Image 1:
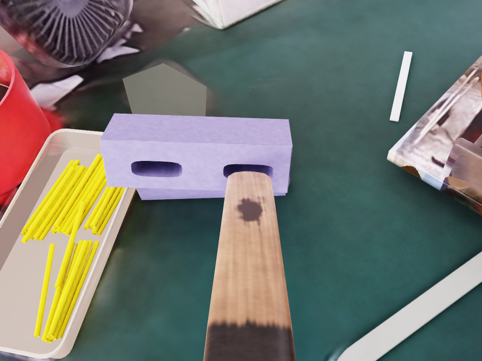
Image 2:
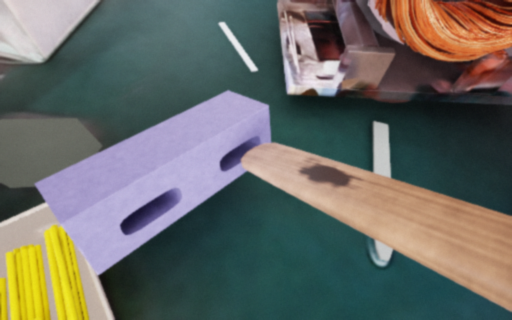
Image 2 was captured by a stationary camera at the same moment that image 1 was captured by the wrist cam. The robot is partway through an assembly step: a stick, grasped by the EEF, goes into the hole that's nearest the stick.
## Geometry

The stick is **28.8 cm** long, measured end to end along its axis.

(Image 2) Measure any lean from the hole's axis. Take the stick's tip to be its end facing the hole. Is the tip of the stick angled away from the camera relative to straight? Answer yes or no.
yes
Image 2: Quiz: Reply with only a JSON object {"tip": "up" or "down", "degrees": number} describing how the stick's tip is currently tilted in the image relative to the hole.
{"tip": "down", "degrees": 3}
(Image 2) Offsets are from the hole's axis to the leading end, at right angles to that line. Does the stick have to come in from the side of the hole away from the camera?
No
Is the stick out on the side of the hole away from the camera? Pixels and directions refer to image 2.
No
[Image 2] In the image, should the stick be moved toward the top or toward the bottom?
Bottom
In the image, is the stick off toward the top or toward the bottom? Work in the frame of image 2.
Top
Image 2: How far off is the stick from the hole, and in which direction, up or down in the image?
3.0 mm up
